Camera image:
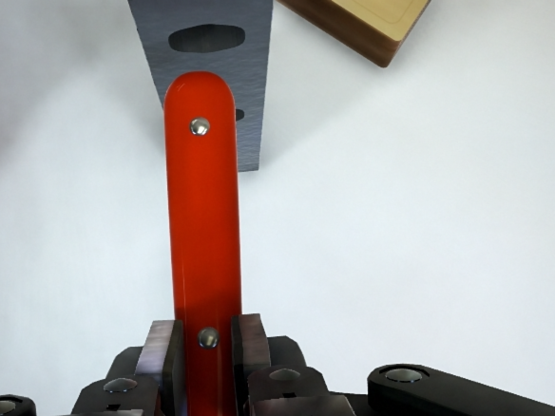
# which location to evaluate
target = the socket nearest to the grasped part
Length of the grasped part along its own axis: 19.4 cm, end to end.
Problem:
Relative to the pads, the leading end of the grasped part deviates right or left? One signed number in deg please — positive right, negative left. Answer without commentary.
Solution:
+0.6
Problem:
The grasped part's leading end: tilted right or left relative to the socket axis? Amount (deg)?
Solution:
3.1 deg right
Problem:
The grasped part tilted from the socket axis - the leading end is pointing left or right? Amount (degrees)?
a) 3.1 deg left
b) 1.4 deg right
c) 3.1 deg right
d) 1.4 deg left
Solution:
c
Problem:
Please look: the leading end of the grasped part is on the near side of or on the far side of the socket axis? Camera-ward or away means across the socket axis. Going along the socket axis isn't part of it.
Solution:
Near side
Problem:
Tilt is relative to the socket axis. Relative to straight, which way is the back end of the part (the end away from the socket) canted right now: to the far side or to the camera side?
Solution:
Camera side
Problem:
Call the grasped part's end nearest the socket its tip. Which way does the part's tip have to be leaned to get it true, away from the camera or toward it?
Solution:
Toward
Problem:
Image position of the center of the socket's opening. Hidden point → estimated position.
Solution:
[207, 39]
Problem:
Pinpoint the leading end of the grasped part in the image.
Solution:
[198, 73]
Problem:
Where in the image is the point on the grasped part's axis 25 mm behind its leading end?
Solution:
[202, 166]
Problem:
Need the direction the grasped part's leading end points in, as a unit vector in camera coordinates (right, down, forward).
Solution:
[-0.07, -0.96, 0.28]
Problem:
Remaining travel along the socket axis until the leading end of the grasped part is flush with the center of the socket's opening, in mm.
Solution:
12.0 mm
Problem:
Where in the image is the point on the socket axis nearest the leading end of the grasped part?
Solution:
[211, 81]
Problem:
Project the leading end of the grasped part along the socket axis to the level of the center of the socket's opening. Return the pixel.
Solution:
[193, 29]
